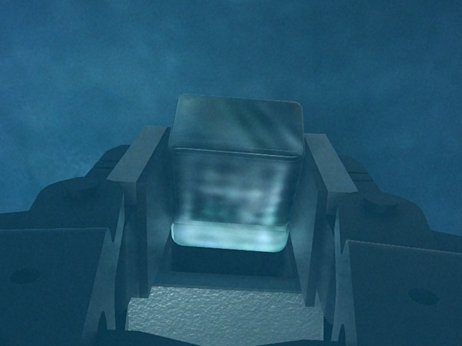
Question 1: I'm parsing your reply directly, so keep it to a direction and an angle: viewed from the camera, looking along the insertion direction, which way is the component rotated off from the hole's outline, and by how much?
clockwise 1.6°
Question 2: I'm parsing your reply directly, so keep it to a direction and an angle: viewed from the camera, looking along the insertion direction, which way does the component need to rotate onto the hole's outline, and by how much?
counterclockwise 1.6°
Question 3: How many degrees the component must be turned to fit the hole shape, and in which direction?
1.6° counterclockwise
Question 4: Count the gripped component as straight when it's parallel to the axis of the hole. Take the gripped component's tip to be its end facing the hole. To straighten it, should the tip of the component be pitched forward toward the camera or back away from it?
The tip should be pitched forward toward the camera.
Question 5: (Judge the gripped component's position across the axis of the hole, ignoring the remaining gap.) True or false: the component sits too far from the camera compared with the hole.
False
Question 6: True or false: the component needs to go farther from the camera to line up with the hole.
True
